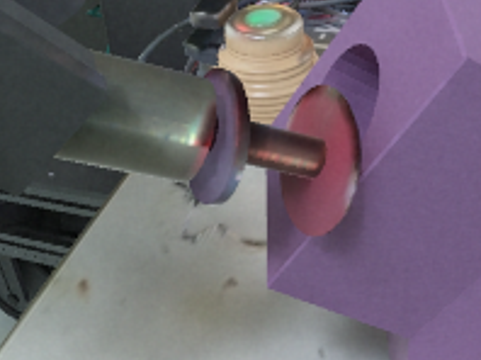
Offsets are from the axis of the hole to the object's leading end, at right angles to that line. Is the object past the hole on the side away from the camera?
No
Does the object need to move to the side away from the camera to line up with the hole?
Yes
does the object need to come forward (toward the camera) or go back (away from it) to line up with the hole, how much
back, 11.0 mm
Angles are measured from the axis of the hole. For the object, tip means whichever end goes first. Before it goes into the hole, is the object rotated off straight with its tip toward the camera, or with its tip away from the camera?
It's rotated with its tip away from the camera.
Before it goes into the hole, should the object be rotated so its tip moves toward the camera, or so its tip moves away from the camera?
It should be rotated so its tip moves toward the camera.
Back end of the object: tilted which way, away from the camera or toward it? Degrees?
Toward the camera, 8.1°
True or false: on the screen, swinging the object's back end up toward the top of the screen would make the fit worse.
False
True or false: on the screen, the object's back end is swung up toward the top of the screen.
False
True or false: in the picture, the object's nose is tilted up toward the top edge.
True
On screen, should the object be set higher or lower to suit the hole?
higher
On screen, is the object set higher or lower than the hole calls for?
lower
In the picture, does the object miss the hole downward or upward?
It misses downward in the picture.
